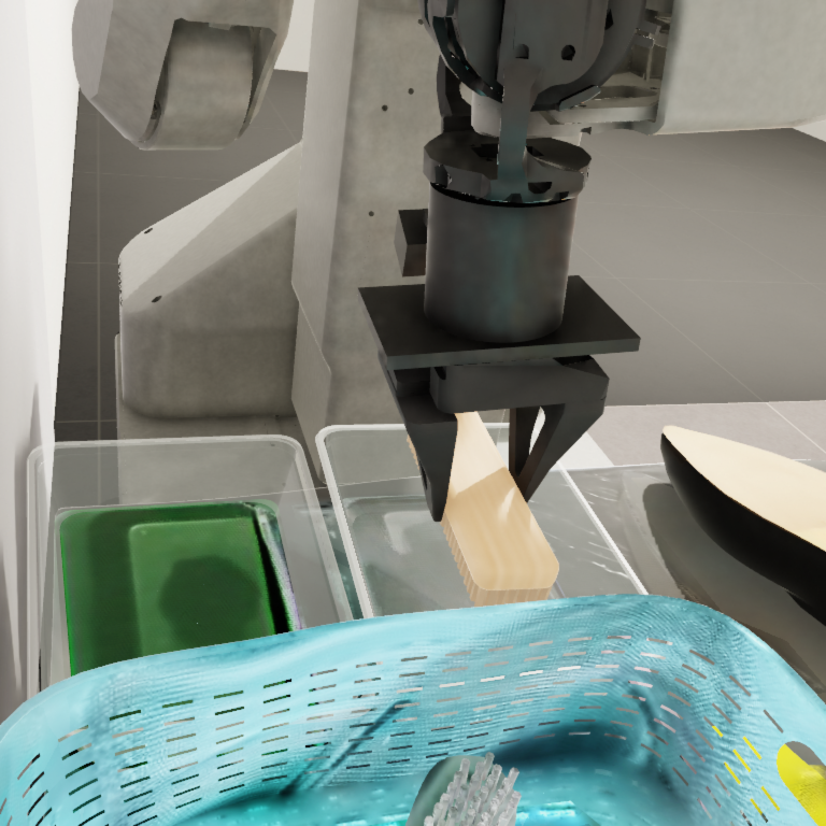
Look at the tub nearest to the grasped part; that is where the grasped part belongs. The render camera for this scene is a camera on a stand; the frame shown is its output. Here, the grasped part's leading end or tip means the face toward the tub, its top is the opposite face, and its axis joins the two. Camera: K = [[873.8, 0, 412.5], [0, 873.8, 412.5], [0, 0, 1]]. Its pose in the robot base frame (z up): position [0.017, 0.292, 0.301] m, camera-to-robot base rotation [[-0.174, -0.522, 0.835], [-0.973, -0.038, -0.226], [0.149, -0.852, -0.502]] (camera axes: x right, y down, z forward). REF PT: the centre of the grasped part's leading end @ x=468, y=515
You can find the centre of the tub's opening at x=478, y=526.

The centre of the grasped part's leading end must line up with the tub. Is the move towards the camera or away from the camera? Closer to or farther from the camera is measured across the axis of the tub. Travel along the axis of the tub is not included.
Towards
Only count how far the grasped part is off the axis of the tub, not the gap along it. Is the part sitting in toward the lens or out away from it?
out
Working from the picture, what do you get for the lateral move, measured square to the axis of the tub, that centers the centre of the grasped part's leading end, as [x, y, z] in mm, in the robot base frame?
[-5.9, -4.0, 0.0]
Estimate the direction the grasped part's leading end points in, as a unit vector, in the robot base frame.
[0.01, 0.02, -1.00]
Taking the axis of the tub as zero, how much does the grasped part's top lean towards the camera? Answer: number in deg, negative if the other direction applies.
0
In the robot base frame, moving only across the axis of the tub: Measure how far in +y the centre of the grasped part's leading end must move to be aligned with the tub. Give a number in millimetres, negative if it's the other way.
-4
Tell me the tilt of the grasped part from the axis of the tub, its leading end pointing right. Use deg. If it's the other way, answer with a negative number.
-1
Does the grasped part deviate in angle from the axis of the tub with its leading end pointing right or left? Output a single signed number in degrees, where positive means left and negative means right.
1
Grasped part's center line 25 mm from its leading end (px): x=479, y=473
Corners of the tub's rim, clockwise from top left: x=318, y=425, x=532, y=425, x=687, y=660, x=393, y=686
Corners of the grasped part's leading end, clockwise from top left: x=405, y=439, x=463, y=439, x=547, y=610, x=475, y=614
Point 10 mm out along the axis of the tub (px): x=482, y=510
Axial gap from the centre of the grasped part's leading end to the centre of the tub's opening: 3 mm
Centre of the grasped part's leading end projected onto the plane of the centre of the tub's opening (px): x=467, y=519
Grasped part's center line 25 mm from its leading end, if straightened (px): x=478, y=472
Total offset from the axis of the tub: 7 mm
